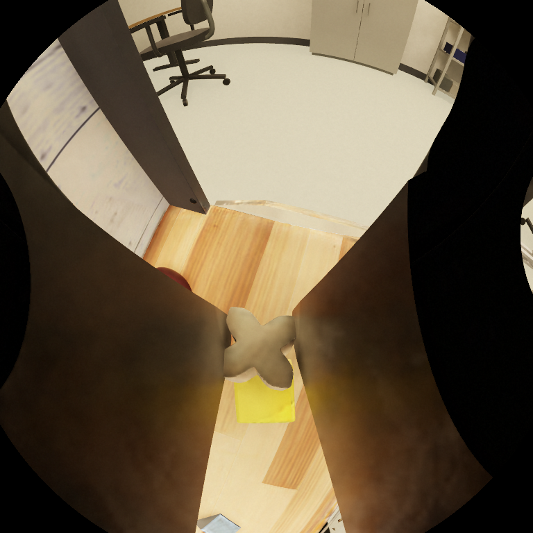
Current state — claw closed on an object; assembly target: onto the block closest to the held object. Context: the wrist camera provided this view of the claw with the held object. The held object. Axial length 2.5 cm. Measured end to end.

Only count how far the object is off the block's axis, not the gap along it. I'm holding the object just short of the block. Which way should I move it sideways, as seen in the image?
Right.
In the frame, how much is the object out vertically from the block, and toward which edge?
20.1 mm, toward the top edge
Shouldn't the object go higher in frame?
No
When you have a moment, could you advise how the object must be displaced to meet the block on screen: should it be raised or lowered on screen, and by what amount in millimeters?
Lowered, 20.1 mm
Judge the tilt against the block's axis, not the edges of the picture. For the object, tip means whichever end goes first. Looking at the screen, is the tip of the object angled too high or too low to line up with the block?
Too low
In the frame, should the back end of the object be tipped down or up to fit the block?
down
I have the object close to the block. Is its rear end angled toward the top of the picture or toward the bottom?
Top
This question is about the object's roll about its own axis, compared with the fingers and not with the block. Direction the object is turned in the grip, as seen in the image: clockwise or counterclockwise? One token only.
clockwise
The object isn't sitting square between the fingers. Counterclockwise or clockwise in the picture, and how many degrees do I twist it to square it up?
Counterclockwise, 13°
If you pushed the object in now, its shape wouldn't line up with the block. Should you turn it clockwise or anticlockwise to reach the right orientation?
Turn it anticlockwise.
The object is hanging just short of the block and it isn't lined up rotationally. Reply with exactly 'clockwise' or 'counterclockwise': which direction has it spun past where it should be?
clockwise
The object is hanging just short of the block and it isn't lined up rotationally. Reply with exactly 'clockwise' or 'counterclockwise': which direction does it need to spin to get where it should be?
counterclockwise
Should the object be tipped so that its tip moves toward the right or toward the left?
Its tip should move toward the right.
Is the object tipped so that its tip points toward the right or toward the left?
Its tip points toward the left.
